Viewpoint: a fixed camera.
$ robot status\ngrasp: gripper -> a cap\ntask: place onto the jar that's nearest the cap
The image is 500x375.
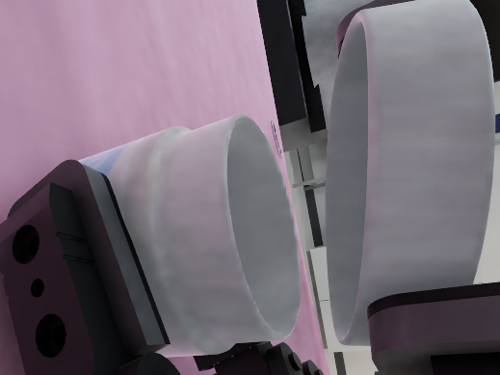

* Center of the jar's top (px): (270,227)
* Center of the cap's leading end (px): (337,189)
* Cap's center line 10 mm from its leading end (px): (399,186)
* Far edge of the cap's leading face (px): (323,190)

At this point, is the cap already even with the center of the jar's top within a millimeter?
No
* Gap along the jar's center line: 15 mm
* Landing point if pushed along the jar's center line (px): (259,207)

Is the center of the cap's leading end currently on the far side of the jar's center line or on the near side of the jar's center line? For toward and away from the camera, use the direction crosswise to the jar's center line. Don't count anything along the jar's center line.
Near side

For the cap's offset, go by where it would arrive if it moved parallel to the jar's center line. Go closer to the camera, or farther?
Farther.

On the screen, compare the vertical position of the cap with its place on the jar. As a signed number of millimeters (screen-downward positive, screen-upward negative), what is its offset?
-4 mm

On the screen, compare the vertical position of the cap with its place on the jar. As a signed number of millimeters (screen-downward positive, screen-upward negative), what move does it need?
+4 mm

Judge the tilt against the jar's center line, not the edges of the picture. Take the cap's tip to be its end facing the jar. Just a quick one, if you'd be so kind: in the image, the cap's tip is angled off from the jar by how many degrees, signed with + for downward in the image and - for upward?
-11°

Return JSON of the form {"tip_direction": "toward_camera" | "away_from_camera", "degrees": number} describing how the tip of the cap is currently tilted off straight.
{"tip_direction": "toward_camera", "degrees": 14}

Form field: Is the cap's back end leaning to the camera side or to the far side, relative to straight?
The back end leans 14° to the far side.
